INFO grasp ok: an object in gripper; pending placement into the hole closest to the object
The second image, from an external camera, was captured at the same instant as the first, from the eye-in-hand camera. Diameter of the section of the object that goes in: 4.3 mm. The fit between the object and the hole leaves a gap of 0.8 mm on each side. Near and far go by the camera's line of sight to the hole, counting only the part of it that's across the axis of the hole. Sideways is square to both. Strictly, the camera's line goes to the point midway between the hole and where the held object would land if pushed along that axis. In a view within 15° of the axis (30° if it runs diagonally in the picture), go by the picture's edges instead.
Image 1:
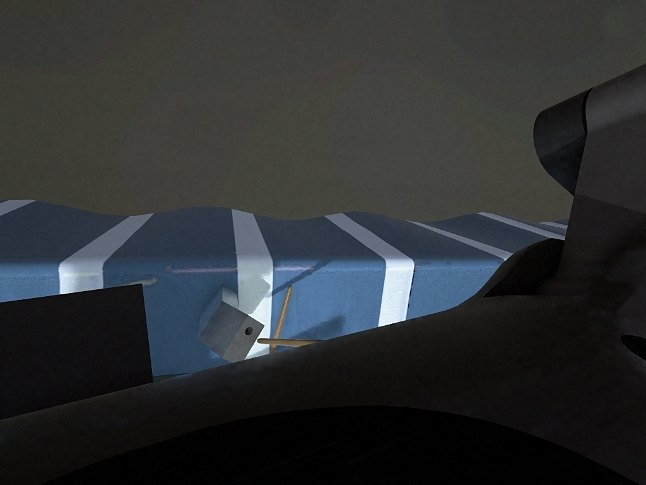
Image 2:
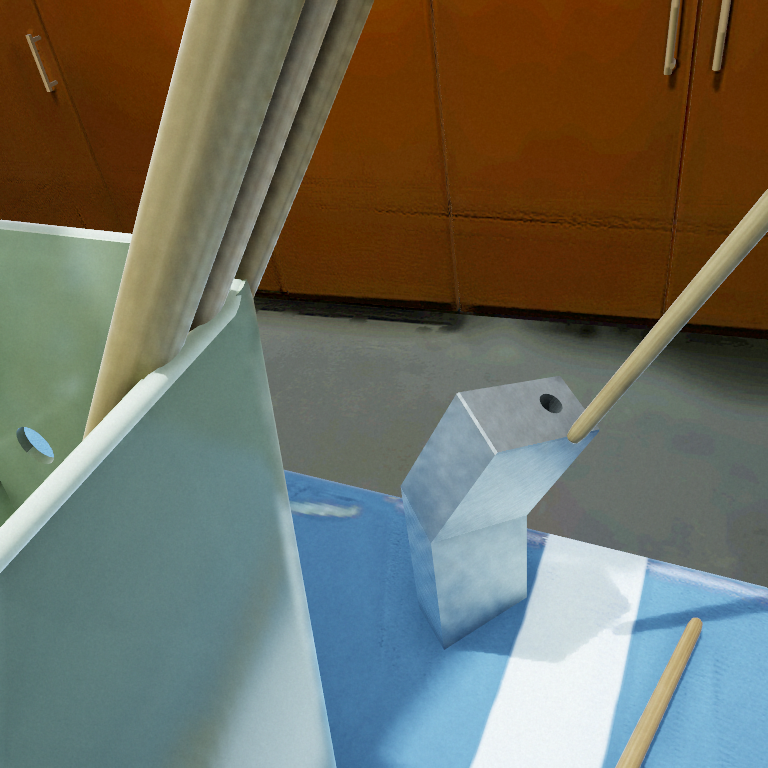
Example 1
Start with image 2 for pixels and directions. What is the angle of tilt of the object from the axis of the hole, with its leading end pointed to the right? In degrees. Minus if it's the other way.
-1
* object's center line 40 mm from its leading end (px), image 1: [296, 342]
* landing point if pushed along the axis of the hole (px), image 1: [257, 340]
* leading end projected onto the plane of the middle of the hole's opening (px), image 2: [569, 442]
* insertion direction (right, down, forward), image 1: [-0.66, -0.14, 0.74]
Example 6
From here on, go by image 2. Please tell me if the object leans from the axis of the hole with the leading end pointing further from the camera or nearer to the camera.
nearer
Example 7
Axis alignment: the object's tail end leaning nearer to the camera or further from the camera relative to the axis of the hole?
further
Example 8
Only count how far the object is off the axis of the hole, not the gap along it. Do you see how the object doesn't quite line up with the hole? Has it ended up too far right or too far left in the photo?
It's ended up too far right.
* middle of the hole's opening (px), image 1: [248, 331]
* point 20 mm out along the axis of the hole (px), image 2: [596, 344]
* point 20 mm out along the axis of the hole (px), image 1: [265, 341]
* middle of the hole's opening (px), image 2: [551, 403]
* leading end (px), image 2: [571, 440]
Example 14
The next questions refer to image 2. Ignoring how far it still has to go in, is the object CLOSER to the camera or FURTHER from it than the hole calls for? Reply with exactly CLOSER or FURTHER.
CLOSER
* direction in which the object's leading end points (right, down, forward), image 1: [-0.70, 0.15, 0.70]
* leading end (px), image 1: [258, 340]
